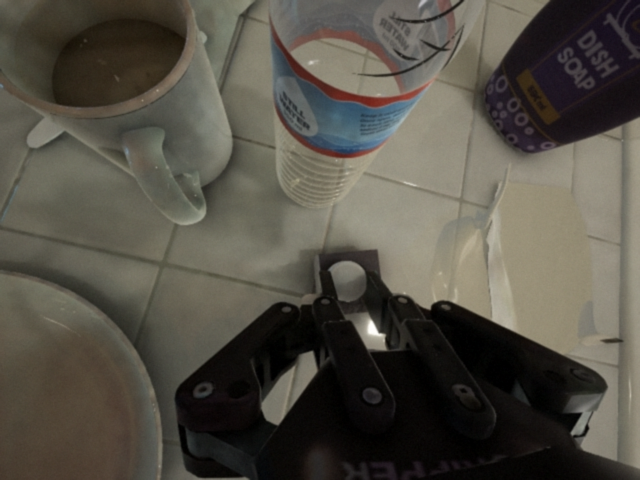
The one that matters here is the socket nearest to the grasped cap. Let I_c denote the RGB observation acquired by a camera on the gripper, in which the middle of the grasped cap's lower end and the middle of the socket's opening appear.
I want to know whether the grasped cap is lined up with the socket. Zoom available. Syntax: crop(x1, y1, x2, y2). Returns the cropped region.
crop(290, 240, 390, 340)
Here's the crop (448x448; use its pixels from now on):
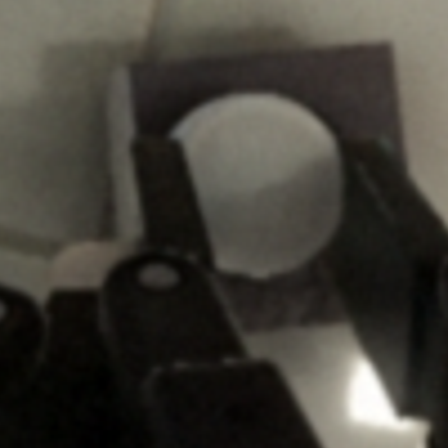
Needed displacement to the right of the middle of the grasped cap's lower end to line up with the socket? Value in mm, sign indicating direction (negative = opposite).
5
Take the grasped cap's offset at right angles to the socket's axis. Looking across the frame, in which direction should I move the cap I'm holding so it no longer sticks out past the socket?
To the right.
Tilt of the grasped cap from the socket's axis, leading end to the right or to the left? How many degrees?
1.9° right
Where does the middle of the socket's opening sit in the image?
(270, 182)
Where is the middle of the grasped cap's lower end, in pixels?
(242, 183)
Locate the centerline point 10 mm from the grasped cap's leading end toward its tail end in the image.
(256, 183)
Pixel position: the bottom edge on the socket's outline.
(272, 273)
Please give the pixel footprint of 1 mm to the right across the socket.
6.4
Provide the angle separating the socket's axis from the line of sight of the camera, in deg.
14.7
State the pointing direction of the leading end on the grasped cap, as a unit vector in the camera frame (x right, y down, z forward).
[-0.11, 0.14, 0.98]
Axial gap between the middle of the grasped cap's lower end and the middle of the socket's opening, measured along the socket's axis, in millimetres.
Unclear from nearly end-on: probably 0 to 16 mm. A side view would help.
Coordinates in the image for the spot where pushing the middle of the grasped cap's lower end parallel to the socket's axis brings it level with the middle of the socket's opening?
(238, 182)
